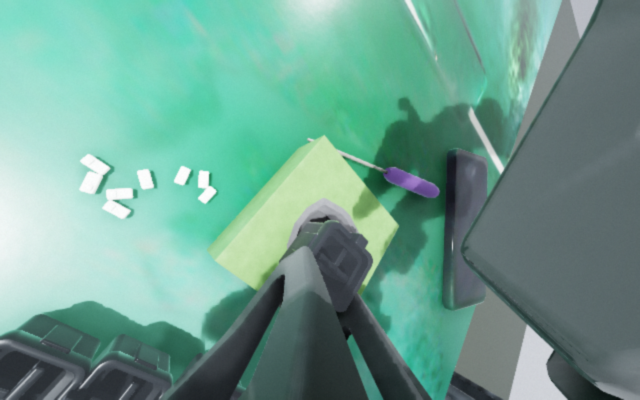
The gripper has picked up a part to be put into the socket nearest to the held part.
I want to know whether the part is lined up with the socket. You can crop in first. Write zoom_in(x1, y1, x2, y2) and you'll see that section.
zoom_in(210, 180, 400, 370)
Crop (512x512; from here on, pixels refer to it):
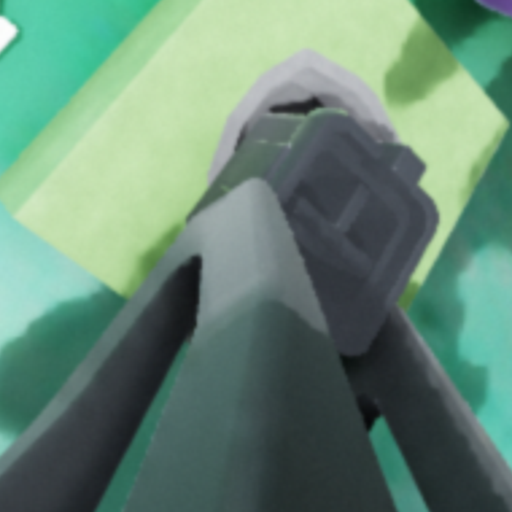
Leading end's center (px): [274, 209]
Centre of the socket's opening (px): [316, 165]
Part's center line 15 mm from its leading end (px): [319, 223]
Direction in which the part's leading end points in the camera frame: [-0.52, 0.05, 0.85]
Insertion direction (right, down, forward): [-0.52, 0.04, 0.85]
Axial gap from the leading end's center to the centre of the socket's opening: 0.0023 m
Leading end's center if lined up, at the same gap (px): [322, 166]
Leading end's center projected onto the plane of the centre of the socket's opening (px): [268, 207]

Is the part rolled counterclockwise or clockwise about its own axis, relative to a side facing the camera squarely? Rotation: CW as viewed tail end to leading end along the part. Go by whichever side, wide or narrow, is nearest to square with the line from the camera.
Clockwise

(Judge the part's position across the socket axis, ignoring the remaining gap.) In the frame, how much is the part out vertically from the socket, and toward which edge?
9.9 mm, toward the bottom edge

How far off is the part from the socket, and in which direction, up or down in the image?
9.9 mm down

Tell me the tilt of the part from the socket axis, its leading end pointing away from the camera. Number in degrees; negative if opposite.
0.2

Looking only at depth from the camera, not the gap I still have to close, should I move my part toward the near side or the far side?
Toward the far side.

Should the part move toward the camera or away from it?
away
